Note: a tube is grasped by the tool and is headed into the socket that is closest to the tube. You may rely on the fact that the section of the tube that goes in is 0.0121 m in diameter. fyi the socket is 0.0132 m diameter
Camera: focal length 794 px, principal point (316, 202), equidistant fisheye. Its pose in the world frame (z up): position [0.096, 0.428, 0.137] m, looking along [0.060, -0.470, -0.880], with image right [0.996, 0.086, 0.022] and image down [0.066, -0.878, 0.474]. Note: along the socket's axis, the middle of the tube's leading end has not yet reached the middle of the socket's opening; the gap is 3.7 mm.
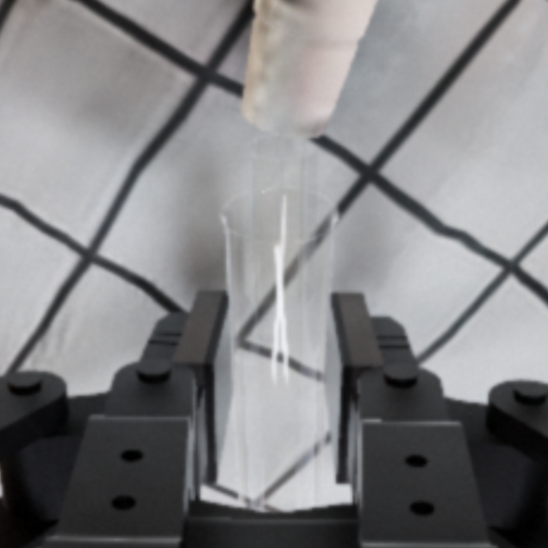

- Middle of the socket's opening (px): (283, 120)
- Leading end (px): (280, 146)
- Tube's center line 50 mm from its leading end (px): (280, 377)
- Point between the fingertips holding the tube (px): (279, 350)
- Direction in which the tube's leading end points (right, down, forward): [0.02, -0.89, -0.45]
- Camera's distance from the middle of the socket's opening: 13.6 cm
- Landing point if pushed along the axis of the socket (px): (284, 127)
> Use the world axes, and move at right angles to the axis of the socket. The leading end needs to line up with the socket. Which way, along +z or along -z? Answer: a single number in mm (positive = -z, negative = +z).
2.8
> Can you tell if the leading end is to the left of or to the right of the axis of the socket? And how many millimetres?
Right, 0.5 mm
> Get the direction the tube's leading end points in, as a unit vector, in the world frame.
[-0.06, 1.00, -0.02]
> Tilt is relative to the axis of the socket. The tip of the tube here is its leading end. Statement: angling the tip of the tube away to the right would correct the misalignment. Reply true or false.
true
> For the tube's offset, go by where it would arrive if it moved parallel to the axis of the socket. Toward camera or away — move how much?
2.8 mm away from the camera.
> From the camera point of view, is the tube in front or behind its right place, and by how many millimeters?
In front, 2.8 mm
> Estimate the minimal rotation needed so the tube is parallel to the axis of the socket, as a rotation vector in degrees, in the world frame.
[0, 0, -13]
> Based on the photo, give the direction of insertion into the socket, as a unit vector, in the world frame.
[0.16, 0.99, -0.02]
